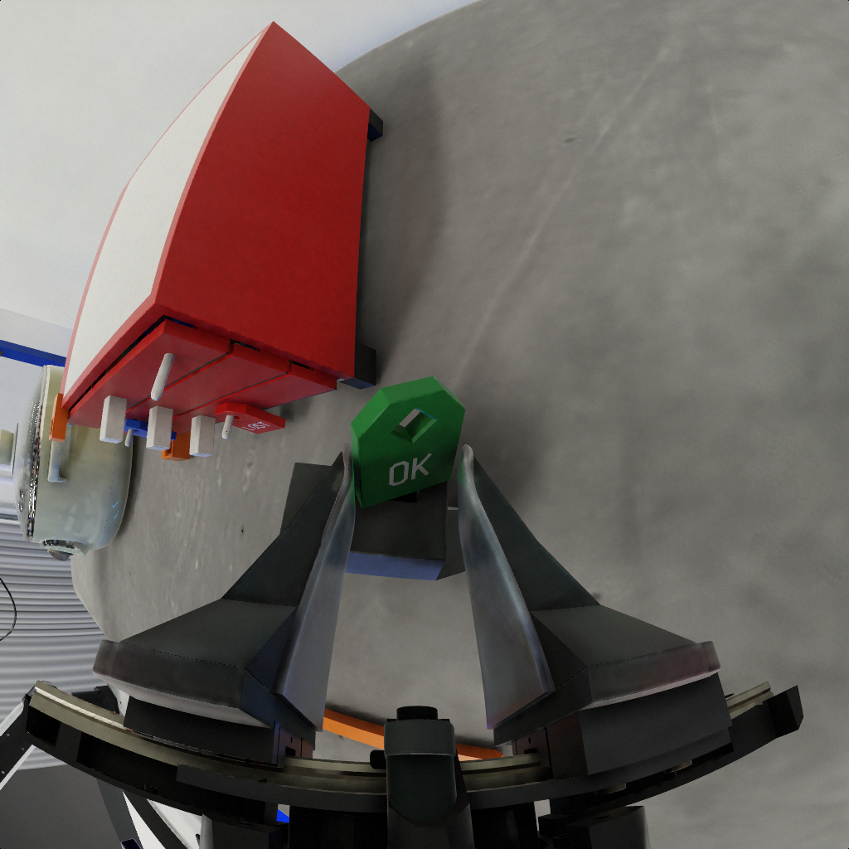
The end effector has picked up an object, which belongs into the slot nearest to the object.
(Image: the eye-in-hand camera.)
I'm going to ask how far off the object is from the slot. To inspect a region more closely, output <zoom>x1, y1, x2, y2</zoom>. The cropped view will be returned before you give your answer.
<zoom>260, 300, 530, 570</zoom>
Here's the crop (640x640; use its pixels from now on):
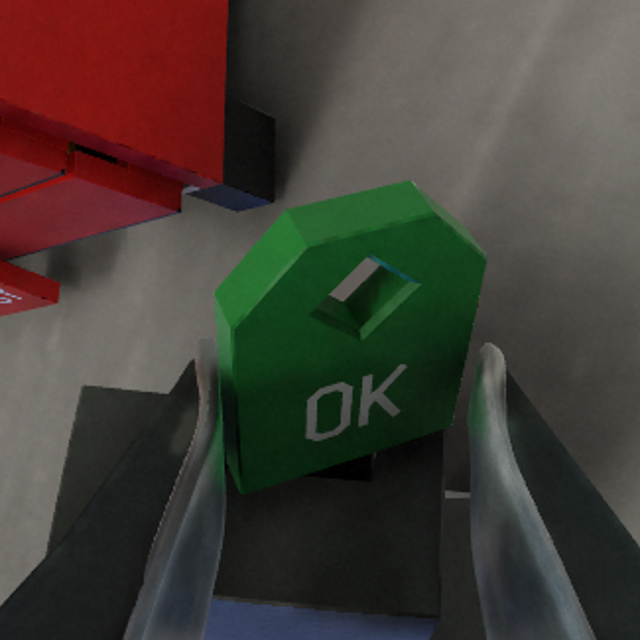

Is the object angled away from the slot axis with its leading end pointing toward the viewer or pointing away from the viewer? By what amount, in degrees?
toward, 11 deg

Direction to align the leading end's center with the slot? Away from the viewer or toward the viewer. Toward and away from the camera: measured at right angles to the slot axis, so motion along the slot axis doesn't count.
away

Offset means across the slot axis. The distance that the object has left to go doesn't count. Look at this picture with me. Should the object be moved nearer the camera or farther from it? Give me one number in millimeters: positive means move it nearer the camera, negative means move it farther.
-1.8 mm

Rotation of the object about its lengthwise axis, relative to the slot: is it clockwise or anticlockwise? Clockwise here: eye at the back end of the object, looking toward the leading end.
anticlockwise

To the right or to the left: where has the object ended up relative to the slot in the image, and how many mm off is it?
To the right, 10.7 mm

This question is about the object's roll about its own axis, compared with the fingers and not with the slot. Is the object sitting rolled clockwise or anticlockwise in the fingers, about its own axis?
anticlockwise

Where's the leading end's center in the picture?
[341, 443]

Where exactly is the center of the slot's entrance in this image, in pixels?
[261, 448]

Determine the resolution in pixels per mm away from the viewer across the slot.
6.7

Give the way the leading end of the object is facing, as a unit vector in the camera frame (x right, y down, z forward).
[-0.08, 0.70, 0.71]

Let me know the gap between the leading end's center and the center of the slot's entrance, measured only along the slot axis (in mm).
5.3 mm

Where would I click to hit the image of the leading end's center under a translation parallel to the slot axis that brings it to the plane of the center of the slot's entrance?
[340, 460]
